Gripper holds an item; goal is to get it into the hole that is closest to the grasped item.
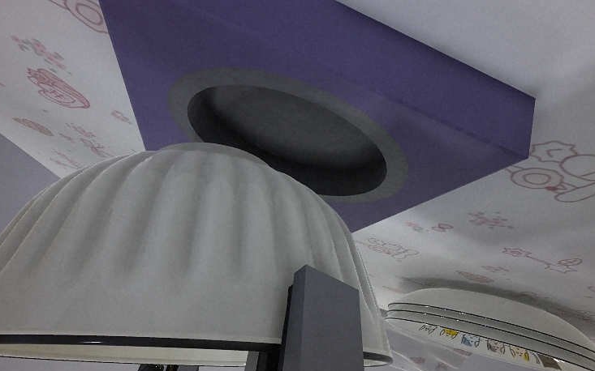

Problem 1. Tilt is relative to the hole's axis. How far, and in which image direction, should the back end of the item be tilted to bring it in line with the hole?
14° to the left

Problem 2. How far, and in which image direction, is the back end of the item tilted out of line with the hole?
14° to the right

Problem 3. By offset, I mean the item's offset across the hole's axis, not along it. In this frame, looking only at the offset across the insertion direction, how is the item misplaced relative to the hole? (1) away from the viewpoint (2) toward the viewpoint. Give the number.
2

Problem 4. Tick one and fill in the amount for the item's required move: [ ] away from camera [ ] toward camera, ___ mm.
Away from camera, 11.0 mm

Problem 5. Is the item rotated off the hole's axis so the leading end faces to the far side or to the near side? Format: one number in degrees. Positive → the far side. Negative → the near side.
10

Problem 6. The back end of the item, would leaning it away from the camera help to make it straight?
Yes

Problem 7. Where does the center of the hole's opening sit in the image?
(285, 151)

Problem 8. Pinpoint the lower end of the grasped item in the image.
(213, 176)

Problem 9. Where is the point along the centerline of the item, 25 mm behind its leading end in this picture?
(204, 241)

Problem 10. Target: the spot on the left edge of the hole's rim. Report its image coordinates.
(187, 111)

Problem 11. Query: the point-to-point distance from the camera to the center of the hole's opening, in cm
16.6 cm

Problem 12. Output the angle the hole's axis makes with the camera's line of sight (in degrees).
66

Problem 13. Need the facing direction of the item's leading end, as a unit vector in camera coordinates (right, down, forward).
[0.02, -0.90, 0.43]

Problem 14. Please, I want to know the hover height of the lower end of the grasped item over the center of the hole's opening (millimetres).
25.4

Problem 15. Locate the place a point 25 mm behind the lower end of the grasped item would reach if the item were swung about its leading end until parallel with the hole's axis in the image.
(186, 239)

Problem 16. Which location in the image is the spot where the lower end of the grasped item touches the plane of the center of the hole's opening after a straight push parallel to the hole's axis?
(237, 119)
